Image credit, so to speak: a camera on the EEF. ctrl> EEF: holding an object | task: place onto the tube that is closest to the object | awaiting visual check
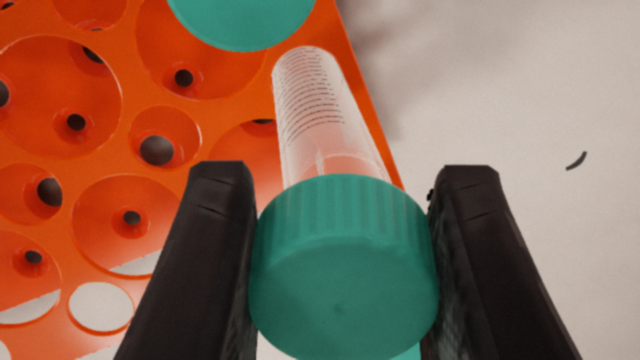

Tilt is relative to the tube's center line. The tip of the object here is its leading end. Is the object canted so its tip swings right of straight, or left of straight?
Right

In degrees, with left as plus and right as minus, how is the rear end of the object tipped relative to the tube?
+8°

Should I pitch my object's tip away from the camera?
Yes.

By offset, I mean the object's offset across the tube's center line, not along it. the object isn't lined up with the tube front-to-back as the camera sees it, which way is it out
forward, toward the camera

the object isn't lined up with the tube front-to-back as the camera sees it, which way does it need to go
back, away from the camera
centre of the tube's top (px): (339, 199)
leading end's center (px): (342, 243)
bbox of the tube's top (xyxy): [285, 148, 393, 246]
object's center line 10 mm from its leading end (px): (343, 305)
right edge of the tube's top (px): (393, 185)
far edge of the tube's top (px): (351, 245)
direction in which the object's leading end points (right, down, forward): [0.01, -0.59, 0.81]
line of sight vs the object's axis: 42 deg
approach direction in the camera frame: [-0.09, -0.41, 0.91]
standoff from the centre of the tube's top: 21.8 mm
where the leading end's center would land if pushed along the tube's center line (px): (324, 171)
